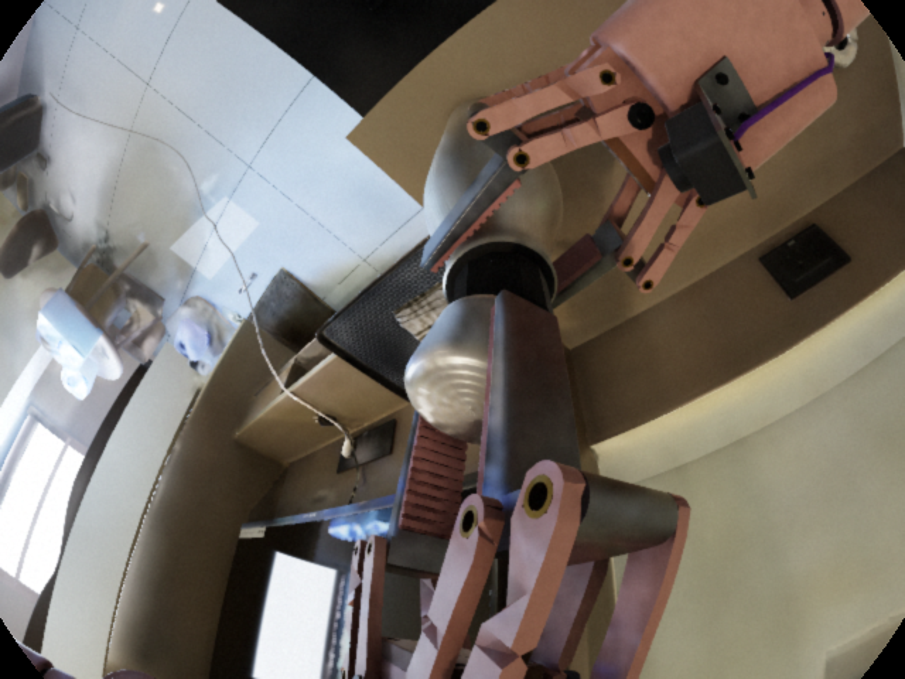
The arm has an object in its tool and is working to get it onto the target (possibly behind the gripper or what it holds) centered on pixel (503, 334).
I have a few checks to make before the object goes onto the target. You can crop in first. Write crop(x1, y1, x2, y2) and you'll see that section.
crop(380, 240, 610, 470)
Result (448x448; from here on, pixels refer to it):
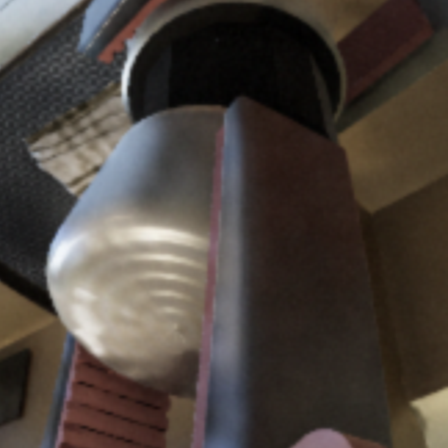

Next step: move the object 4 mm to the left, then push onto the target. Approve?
Not yet. That move goes the wrong way. Swing the object's back end 14 degrees to the right and 5 degrees further from the camera, pivoting on its leading end. Move the object 4 mm to the right. Then push it straight on.
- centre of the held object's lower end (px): (221, 204)
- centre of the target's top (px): (240, 183)
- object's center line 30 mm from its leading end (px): (176, 328)
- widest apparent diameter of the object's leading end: 239 px
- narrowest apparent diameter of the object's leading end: 174 px
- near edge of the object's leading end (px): (218, 104)
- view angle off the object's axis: 44 degrees
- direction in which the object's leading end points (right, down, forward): [0.31, -0.64, 0.70]
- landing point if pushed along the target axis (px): (220, 182)
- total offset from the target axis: 4 mm
